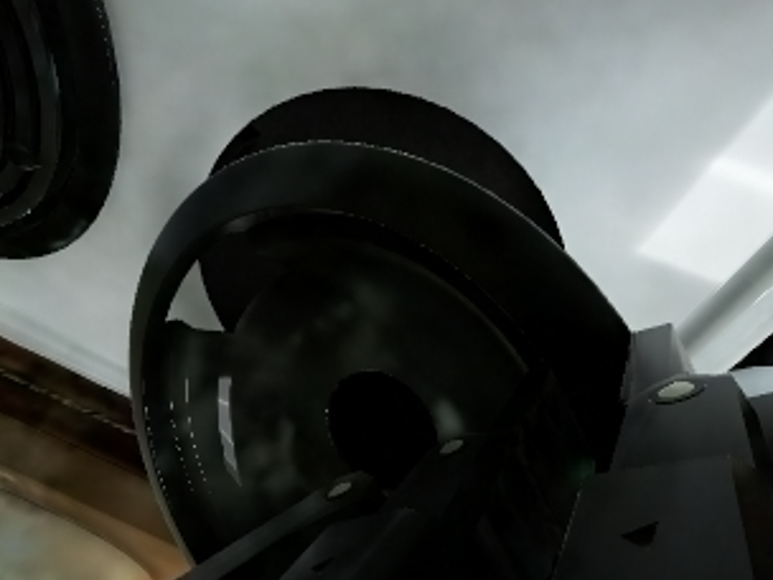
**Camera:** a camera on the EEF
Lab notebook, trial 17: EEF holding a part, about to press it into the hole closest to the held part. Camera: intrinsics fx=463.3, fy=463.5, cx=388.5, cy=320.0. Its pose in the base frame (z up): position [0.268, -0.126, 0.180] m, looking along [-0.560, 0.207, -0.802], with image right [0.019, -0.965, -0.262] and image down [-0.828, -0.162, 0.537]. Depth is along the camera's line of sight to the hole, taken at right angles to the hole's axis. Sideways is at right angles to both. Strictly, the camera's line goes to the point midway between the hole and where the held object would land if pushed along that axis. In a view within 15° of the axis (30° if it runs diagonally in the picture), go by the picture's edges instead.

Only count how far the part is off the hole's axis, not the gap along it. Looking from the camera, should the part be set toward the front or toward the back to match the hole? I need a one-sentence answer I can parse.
It should be set toward the front.
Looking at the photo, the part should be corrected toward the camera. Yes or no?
Yes
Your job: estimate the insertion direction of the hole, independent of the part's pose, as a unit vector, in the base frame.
[0.00, 0.00, -1.00]
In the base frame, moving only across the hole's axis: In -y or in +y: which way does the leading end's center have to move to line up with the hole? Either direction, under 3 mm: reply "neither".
+y
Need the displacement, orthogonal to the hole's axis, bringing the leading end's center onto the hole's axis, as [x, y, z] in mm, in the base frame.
[16.6, 25.3, 0.0]
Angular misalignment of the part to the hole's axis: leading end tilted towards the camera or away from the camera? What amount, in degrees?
away, 10°
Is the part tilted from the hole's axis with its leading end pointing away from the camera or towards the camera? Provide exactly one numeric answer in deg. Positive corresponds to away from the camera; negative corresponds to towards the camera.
+10
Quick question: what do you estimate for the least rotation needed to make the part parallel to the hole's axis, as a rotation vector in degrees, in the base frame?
[16, -16, 0]
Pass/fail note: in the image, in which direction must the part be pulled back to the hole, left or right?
Left
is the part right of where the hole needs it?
yes
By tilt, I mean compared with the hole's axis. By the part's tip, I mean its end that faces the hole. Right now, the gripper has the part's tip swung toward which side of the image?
Right
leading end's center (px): [381, 430]
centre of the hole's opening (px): [368, 295]
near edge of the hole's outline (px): [448, 107]
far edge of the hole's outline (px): [319, 409]
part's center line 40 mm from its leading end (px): [312, 486]
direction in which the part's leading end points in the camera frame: [0.51, -0.22, 0.83]
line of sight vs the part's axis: 41°
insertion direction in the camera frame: [0.26, -0.54, 0.80]
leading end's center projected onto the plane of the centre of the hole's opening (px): [418, 332]
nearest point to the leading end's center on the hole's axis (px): [314, 383]
